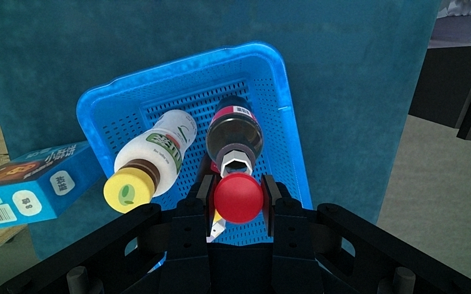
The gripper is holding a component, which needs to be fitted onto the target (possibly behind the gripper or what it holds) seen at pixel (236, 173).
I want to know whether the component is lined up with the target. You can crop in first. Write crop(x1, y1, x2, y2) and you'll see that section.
crop(190, 140, 290, 240)
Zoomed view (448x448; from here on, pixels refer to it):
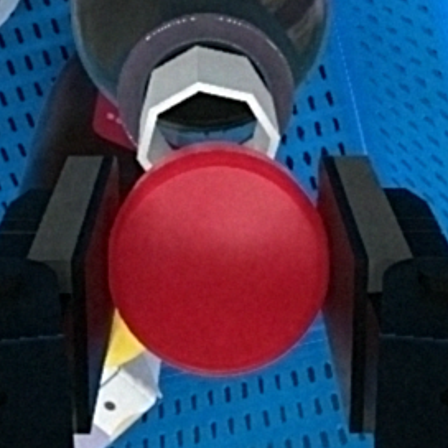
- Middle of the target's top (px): (208, 148)
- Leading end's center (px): (217, 241)
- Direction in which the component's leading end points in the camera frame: [0.00, 0.04, 1.00]
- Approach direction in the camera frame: [-0.02, -0.34, 0.94]
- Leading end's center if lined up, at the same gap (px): (212, 225)
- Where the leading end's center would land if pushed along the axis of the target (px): (212, 162)

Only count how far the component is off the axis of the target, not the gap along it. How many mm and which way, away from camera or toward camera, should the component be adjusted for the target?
2.8 mm toward the camera.

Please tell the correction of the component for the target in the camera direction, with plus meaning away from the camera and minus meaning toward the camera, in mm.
-2.8 mm

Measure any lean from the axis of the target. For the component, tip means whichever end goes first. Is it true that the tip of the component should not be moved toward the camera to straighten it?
No

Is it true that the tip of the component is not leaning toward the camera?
Yes
